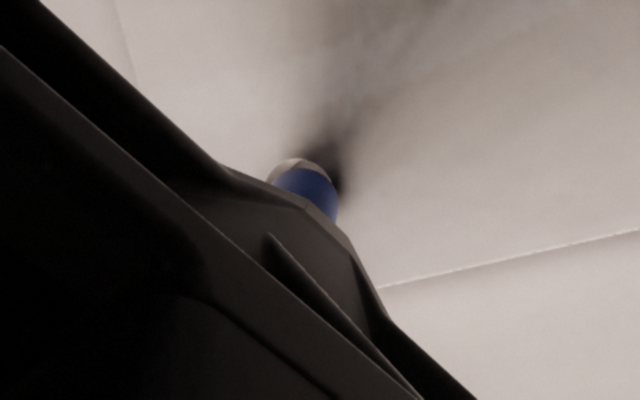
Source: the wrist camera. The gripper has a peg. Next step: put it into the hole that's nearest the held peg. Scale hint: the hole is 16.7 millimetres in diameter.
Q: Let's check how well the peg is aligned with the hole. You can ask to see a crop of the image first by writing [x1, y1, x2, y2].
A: [230, 110, 390, 270]
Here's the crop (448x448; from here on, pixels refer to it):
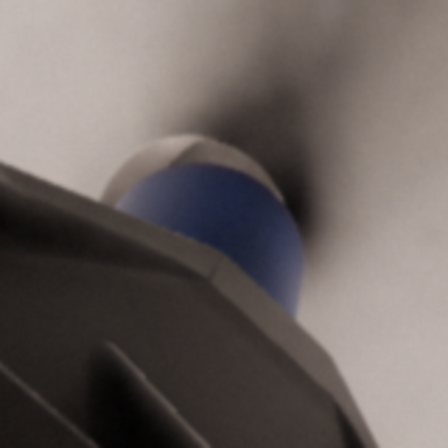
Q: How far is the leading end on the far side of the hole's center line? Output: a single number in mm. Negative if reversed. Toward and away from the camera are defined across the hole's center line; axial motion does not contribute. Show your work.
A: Leading end at (203, 257), hole at (190, 241)
Gap along the axis ≈ 5.3 mm
Pushed straight in, it lands at (223, 250)
Its miss has a component of 28.4 px towards the camera
Scale that way ≈ 11.74 px/mm
Offset = 28.4 / 11.74 = 2.4 mm
Final answer: -2.4
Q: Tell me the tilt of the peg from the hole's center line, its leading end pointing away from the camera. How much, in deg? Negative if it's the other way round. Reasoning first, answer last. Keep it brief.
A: Leading end at (203, 257)
10 mm back along its center line: (187, 307)
If it were straight, that would be at (160, 272)
The difference has a component of 13.2 px towards the camera
At about 12.96 px/mm, that's 13.2 / 12.96 = 1.0 mm
Its rear end leans asin(1.0 / 10) = 6° that way, so its leading end points away from the camera
Final answer: 6
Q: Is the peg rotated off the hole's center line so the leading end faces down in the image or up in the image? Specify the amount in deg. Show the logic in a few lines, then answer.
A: Leading end at (203, 257)
10 mm back along its center line: (187, 307)
If it were straight, that would be at (160, 272)
The difference has a component of 41.7 px down in the image
At about 13.8 px/mm, that's 41.7 / 13.8 = 3.0 mm
Its rear end leans asin(3.0 / 10) = 17° that way, so its leading end points up in the image
Final answer: Up, 17°
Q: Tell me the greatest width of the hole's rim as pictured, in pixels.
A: 209 px
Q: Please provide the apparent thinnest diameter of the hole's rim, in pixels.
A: 195 px
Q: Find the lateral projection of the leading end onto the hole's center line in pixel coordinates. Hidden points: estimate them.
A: (169, 247)
